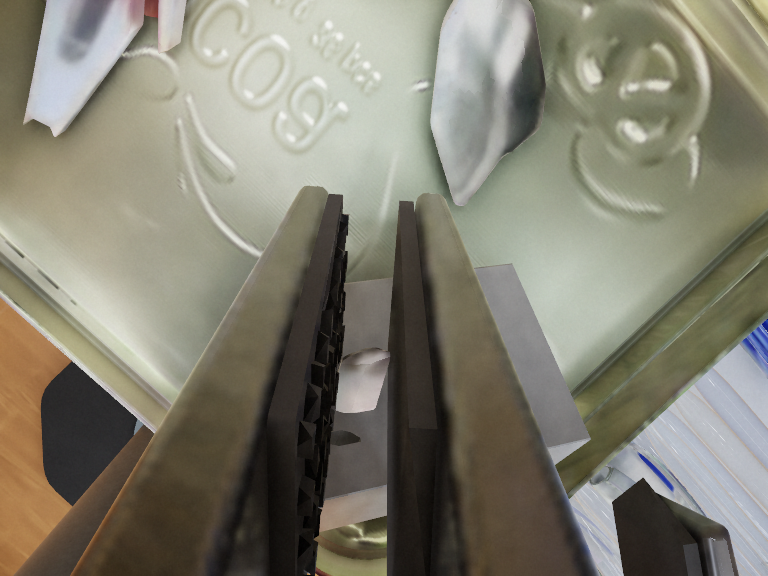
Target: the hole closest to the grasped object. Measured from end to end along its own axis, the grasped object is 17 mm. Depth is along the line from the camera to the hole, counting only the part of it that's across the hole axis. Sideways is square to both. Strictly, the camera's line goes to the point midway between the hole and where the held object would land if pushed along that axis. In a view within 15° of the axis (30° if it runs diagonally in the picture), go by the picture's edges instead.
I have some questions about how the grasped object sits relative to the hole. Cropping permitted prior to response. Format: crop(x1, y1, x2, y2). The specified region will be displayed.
crop(150, 306, 420, 576)
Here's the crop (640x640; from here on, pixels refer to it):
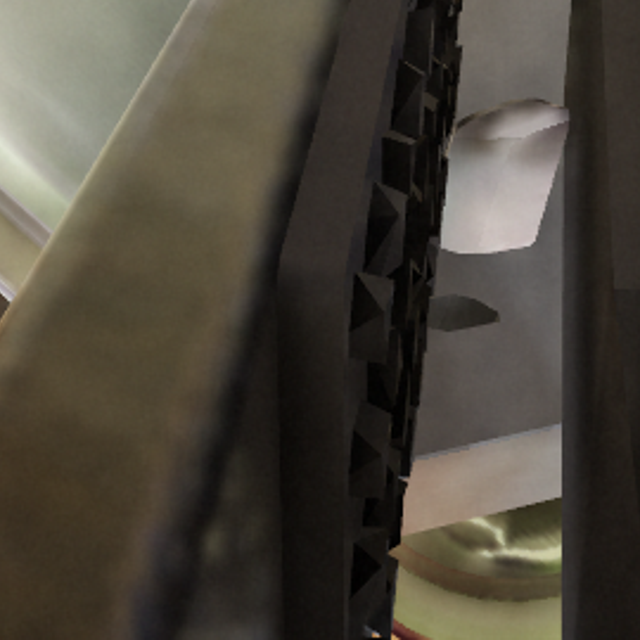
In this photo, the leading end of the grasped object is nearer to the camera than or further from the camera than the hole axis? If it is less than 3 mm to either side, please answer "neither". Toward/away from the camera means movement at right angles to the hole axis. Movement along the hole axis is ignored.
nearer
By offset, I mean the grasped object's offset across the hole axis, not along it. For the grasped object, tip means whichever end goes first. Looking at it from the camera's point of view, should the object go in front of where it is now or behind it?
behind
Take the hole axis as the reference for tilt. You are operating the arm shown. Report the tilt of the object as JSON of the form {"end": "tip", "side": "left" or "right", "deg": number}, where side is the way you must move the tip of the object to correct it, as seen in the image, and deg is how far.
{"end": "tip", "side": "left", "deg": 3}
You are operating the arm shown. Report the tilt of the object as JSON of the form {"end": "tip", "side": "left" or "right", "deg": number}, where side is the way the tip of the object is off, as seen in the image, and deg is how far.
{"end": "tip", "side": "right", "deg": 3}
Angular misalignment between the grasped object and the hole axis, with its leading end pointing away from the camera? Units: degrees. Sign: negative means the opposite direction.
-5
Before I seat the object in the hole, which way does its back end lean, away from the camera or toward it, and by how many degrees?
Away from the camera, by 5 degrees.
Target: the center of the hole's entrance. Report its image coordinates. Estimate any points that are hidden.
(450, 313)
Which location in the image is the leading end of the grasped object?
(477, 246)
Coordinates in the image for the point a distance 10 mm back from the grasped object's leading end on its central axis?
(500, 168)
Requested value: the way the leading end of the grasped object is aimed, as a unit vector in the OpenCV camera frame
[-0.18, 0.62, 0.76]
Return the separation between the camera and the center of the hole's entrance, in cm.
12.9 cm
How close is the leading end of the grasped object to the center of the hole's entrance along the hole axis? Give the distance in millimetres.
30.2 mm
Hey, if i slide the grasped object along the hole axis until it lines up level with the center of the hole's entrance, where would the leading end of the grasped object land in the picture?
(418, 383)
